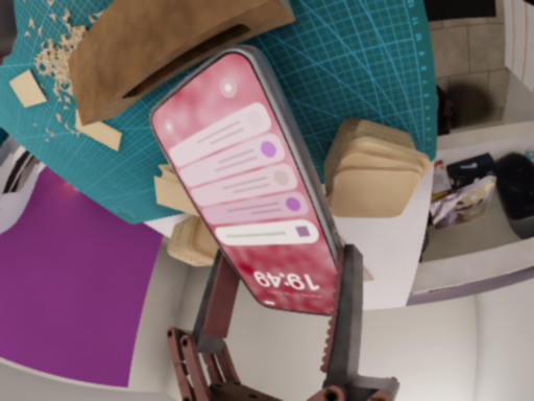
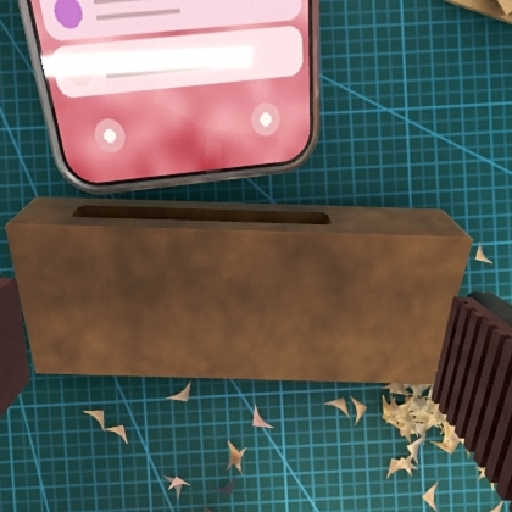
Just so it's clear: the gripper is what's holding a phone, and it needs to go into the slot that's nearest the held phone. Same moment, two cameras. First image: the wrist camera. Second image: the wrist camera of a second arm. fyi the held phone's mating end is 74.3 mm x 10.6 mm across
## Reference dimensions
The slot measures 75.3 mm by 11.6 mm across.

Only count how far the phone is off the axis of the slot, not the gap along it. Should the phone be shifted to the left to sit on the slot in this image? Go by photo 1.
Yes
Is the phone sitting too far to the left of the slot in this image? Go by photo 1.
No
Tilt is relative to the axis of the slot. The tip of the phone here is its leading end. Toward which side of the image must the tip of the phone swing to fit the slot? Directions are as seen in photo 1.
Right
